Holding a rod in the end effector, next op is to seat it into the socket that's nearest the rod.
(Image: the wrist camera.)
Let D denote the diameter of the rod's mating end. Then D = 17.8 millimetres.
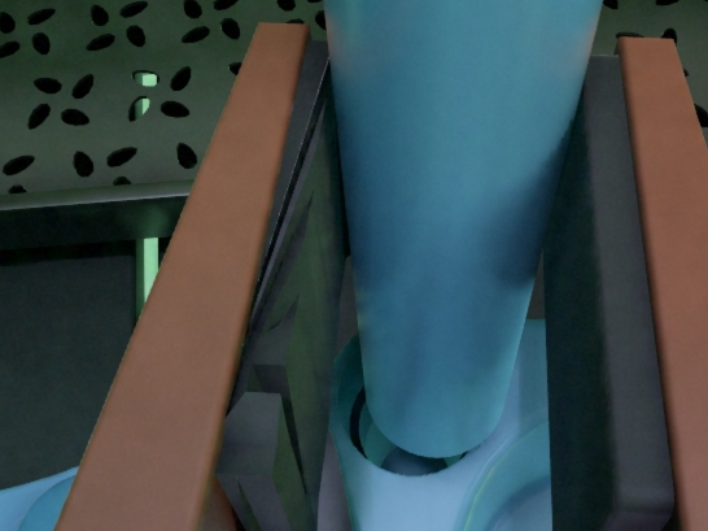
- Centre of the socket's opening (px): (412, 397)
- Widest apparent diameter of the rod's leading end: 138 px
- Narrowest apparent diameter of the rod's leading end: 127 px
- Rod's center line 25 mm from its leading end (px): (441, 286)

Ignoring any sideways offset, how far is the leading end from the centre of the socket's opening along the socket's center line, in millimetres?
Hard to tell when looking along the axis: probably 0 to 7 mm. A look from the side would settle it.
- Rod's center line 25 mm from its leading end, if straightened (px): (439, 333)
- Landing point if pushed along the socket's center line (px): (434, 399)

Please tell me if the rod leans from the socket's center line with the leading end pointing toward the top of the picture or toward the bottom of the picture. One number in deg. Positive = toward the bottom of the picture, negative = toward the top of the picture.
12.1

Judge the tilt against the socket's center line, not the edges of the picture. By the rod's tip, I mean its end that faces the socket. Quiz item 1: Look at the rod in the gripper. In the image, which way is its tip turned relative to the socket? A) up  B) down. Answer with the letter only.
B

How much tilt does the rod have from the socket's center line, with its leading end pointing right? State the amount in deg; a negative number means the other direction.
-1.0
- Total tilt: 12.2 degrees
